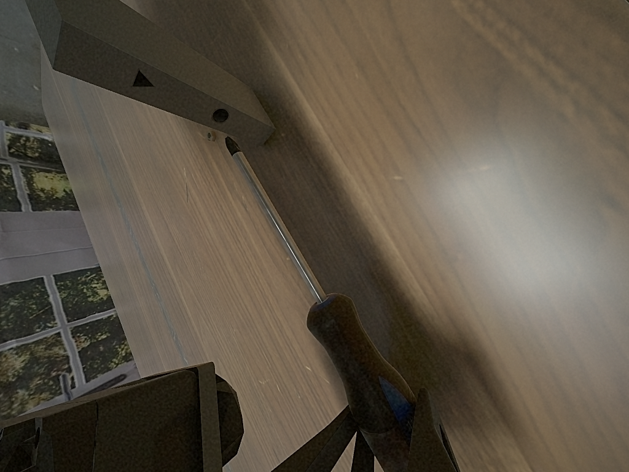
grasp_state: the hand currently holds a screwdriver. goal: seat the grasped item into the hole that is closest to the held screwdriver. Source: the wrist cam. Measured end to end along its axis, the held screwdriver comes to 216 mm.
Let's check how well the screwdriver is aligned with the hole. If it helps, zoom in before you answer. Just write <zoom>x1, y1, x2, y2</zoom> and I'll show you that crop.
<zoom>160, 80, 270, 190</zoom>
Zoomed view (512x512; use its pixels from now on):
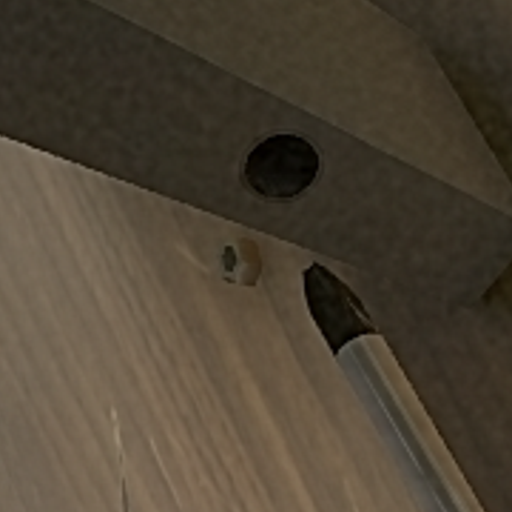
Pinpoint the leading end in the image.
(313, 269)
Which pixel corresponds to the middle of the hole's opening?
(282, 167)
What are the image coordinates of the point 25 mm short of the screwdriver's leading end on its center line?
(420, 454)
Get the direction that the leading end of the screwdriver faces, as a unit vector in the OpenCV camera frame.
[-0.50, -0.86, 0.01]
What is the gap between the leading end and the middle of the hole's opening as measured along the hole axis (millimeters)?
19.8 mm
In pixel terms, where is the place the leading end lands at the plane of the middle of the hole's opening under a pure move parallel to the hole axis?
(242, 142)
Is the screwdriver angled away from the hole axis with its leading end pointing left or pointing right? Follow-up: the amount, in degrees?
Left, 1 deg
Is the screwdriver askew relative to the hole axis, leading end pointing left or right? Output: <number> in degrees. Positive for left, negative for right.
1
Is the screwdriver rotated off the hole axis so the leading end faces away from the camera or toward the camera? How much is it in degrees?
Toward, 9 deg
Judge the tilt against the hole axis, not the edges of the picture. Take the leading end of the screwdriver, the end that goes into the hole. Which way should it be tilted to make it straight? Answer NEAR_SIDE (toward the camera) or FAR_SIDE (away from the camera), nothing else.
FAR_SIDE
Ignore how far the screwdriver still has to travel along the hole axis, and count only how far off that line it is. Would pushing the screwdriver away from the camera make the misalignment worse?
No
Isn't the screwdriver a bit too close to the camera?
Yes
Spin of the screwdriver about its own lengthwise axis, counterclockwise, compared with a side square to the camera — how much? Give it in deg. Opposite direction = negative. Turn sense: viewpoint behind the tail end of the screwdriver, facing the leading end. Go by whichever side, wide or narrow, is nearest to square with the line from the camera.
20
